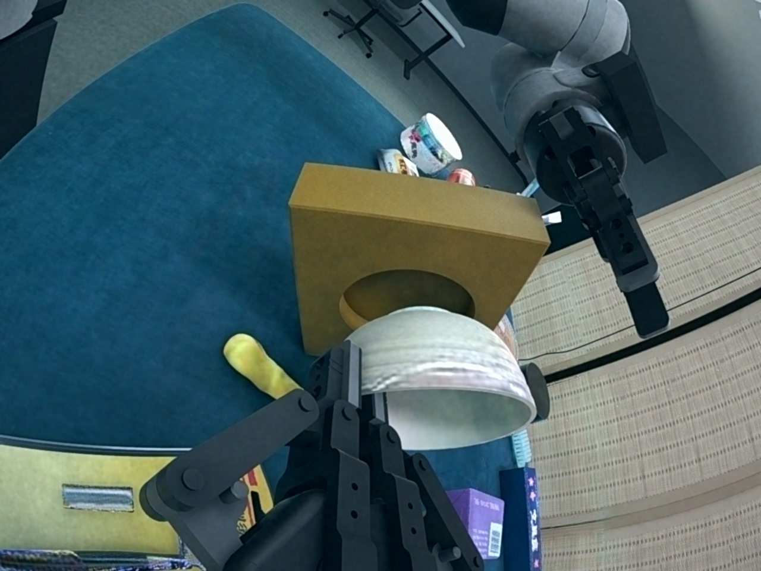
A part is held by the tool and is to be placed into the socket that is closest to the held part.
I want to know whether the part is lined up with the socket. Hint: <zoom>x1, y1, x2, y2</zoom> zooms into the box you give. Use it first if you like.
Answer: <zoom>250, 190, 520, 460</zoom>
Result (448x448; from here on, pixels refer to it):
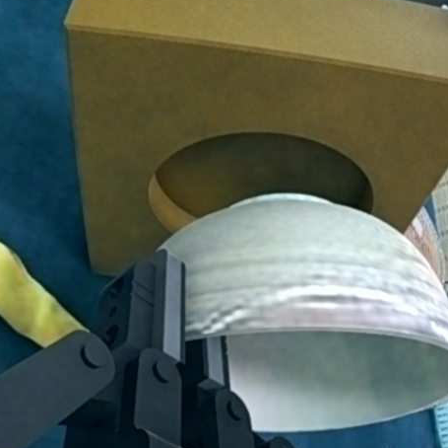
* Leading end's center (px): (282, 232)
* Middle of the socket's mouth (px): (260, 206)
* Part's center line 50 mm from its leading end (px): (284, 365)
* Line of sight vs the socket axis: 56°
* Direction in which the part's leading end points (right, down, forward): [0.04, -0.79, 0.61]
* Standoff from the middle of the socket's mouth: 12.2 mm
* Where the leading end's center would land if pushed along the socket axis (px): (282, 204)
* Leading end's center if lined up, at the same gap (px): (259, 233)
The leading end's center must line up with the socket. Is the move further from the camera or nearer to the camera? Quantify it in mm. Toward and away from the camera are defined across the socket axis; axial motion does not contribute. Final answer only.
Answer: Further, 1.3 mm
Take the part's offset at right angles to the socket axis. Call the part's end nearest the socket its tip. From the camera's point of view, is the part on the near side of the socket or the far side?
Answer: The near side.
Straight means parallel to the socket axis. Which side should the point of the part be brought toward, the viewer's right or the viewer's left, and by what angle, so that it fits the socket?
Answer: The viewer's right, 2°
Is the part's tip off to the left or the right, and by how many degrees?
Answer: The left, 2°
